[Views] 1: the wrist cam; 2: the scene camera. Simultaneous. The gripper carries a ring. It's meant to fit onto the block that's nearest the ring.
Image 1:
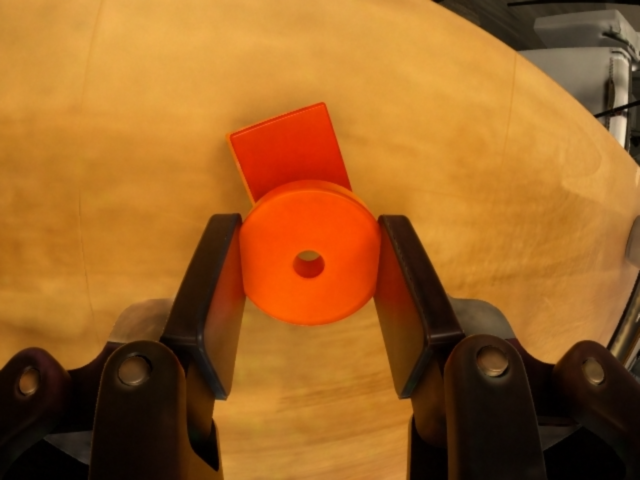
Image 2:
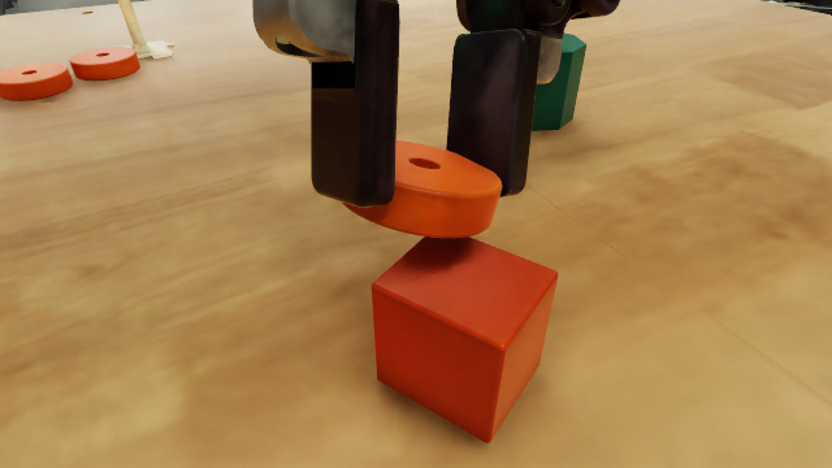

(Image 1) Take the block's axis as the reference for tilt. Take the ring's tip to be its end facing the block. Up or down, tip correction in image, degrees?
Down 2°
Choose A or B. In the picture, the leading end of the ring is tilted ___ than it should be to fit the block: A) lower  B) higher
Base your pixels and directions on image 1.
B
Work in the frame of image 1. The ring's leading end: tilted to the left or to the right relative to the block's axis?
Right
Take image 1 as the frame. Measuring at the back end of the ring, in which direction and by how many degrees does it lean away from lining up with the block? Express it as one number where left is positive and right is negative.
+17°
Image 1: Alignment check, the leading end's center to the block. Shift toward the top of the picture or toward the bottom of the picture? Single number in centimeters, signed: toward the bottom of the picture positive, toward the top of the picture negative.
-1.87
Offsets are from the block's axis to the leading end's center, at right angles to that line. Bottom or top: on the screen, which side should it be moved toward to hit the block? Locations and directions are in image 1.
top
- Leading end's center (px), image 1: [310, 248]
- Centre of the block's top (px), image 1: [298, 172]
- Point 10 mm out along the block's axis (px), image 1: [309, 177]
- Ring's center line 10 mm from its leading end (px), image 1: [310, 265]
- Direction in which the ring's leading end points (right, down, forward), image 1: [-0.04, -0.38, 0.92]
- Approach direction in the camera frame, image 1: [-0.33, -0.32, 0.89]
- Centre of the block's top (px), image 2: [466, 276]
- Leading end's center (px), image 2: [413, 204]
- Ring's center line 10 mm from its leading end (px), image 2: [422, 163]
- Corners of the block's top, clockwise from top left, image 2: [367, 283], [437, 222], [561, 268], [505, 349]
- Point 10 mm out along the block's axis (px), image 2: [468, 240]
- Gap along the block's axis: 0.95 cm
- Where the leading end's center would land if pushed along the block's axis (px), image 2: [414, 236]
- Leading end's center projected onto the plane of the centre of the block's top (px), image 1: [300, 236]
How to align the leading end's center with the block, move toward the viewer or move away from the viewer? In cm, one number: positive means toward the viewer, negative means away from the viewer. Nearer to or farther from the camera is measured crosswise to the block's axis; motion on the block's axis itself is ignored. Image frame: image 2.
+1.41
